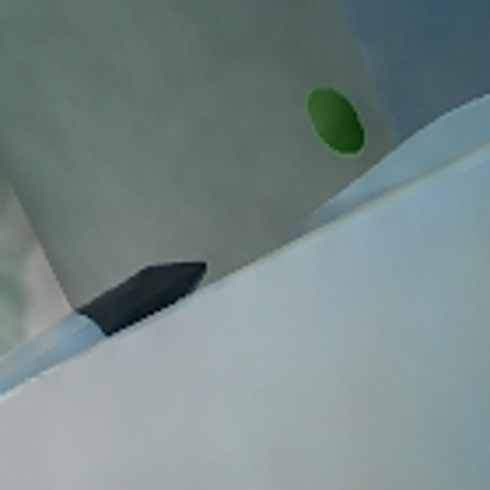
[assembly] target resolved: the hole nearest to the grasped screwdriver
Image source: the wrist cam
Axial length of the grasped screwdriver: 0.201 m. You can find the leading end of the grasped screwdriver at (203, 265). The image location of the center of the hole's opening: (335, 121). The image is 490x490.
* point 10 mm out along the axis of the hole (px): (254, 176)
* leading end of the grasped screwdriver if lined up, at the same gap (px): (174, 230)
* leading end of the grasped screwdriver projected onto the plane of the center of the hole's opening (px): (364, 155)
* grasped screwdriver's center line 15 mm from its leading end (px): (86, 343)

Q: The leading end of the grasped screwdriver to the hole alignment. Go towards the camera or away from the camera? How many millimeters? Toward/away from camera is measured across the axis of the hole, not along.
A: away, 0.6 mm

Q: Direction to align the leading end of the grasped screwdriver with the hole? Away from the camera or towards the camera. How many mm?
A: away, 0.6 mm

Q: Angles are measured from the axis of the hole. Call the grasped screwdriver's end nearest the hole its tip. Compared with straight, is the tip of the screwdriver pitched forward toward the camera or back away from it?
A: The tip is pitched back away from the camera.

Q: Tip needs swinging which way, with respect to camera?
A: Toward the camera.

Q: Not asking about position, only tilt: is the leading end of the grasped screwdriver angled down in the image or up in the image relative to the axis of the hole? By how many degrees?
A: down, 1°
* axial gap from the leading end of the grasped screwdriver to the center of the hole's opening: 19.6 mm
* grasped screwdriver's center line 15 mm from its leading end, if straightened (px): (73, 354)
